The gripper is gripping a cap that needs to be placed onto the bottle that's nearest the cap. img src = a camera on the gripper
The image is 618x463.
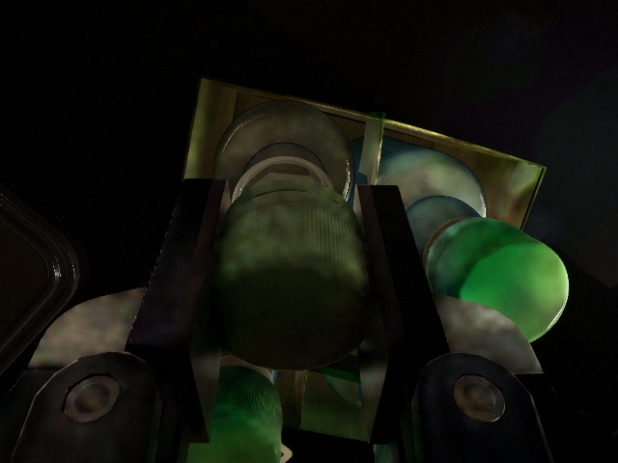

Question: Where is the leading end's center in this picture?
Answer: (290, 237)
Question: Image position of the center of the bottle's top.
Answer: (285, 222)
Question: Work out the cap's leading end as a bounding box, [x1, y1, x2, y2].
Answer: [220, 178, 360, 286]
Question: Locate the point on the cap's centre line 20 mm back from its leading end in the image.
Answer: (290, 324)
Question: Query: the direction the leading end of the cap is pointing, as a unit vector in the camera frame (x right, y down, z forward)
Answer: [-0.03, -0.62, 0.78]
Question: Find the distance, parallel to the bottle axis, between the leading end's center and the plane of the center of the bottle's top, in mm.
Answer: Hard to tell when looking along the axis: roughly 1 to 12 mm. A side view would settle it.
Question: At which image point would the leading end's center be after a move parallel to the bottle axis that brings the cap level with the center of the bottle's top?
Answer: (290, 223)
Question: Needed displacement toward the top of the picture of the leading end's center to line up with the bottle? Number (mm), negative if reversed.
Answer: 0.3
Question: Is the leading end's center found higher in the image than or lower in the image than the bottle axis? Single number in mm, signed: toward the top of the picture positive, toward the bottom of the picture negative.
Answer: -0.3
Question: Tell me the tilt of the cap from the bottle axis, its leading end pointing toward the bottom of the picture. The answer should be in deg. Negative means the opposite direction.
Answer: -23
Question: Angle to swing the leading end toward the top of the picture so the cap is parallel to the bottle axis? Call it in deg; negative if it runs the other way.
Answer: -23
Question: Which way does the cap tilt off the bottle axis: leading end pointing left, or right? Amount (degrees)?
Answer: right, 1°
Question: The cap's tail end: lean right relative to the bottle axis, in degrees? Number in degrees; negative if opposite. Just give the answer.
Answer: -1
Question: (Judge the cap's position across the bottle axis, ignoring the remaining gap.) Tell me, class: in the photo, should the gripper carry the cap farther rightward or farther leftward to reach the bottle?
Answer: It should carry it farther leftward.
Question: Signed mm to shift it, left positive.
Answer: 0.9 mm
